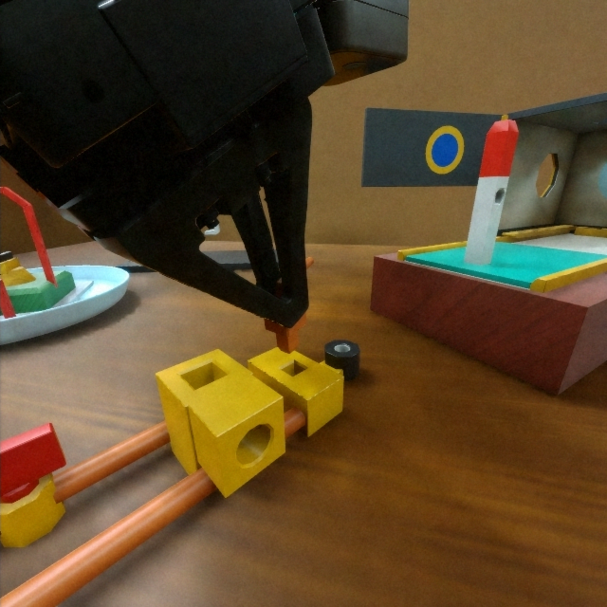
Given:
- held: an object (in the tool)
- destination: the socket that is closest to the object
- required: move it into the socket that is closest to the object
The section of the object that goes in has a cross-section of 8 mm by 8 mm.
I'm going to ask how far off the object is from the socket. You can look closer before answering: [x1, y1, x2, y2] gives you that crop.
[240, 320, 340, 420]
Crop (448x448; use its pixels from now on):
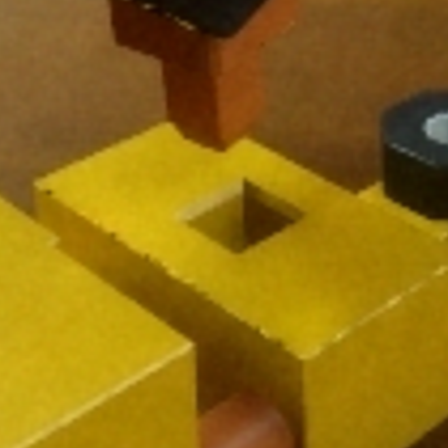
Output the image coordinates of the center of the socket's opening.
[240, 214]
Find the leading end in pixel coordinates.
[219, 135]
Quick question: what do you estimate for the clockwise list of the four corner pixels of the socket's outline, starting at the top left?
[177, 214], [242, 181], [302, 214], [237, 251]
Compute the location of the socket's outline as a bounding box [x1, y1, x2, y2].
[177, 181, 302, 251]
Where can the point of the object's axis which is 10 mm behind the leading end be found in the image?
[211, 58]
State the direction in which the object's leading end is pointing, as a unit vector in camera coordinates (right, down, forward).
[0.07, 0.91, 0.41]
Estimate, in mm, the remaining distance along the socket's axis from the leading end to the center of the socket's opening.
6.1 mm
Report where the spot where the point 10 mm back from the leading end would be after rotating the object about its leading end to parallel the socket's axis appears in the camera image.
[217, 55]
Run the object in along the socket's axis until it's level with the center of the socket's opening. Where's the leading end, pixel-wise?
[221, 182]
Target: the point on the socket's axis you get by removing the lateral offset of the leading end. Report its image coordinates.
[238, 166]
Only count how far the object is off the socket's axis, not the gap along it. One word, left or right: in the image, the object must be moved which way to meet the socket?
right
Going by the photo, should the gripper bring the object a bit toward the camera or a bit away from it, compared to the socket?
A bit toward the camera, 6.9 mm.
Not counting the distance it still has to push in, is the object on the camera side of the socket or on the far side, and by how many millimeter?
On the far side, 6.9 mm.
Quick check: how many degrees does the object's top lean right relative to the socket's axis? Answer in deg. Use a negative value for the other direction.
-4
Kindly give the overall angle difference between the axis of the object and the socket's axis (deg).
5
